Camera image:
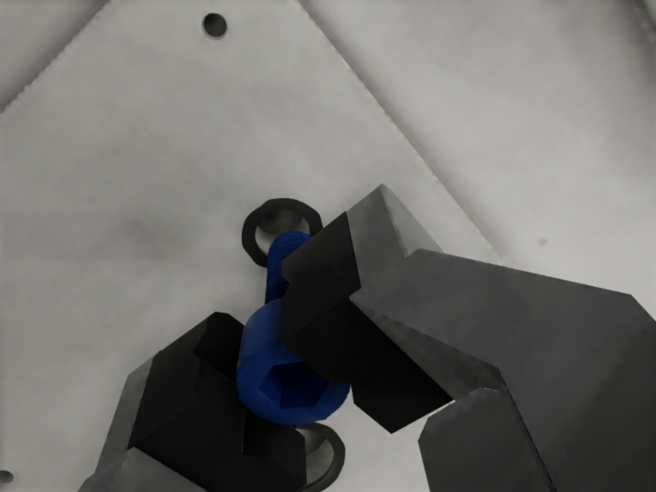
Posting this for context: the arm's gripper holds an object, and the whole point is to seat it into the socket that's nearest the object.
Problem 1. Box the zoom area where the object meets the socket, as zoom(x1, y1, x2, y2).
zoom(210, 190, 450, 430)
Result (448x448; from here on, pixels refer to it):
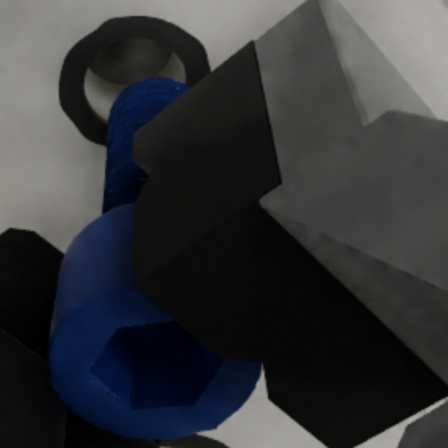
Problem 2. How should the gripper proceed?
Swing the object's rear end 7 deg right and 3 deg closer to the camera, pivoting on its leading end. Shift the object 1.3 mm left and 1.8 mm closer to the camera. Then push it straight in.
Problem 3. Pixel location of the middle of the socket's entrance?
(136, 85)
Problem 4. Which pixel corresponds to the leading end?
(158, 118)
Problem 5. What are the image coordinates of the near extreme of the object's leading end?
(149, 74)
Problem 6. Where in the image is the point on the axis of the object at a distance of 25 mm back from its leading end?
(153, 324)
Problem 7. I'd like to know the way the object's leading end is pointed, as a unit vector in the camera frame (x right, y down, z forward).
[-0.04, -0.50, 0.86]
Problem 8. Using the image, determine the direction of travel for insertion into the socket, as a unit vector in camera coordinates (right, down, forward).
[-0.15, -0.43, 0.89]
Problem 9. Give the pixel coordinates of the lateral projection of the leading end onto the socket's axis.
(139, 101)
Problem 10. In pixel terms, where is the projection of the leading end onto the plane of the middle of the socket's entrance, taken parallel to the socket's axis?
(154, 101)
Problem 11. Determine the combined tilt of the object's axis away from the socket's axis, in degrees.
8 deg
